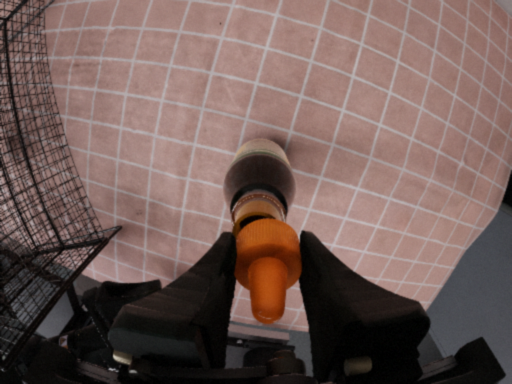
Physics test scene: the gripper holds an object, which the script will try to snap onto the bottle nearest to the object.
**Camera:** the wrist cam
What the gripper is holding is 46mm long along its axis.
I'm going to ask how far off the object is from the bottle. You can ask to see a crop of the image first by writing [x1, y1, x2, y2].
[170, 180, 340, 350]
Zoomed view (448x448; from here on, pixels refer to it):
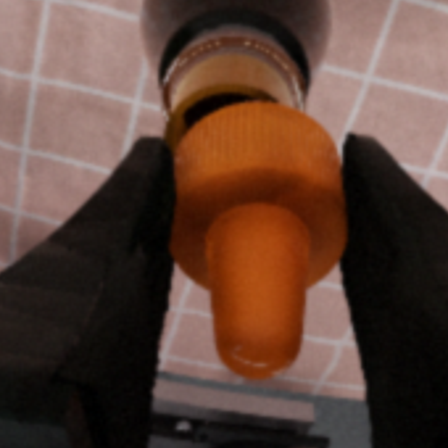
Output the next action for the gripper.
Swing the object's tail end 2.7° nearer to the camera, pivoting on its leading end. Shift the object 5.0 mm to the left and 4.3 mm nearer to the camera. Then guide it straight on.
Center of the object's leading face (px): [256, 173]
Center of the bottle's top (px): [230, 144]
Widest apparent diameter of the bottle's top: 135 px
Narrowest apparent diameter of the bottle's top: 116 px
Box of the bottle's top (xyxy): [163, 83, 298, 199]
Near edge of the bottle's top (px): [230, 82]
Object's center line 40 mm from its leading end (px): [261, 337]
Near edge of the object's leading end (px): [258, 99]
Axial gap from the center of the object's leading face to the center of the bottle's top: 3.3 mm
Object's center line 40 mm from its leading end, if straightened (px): [259, 328]
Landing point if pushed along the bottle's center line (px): [256, 164]
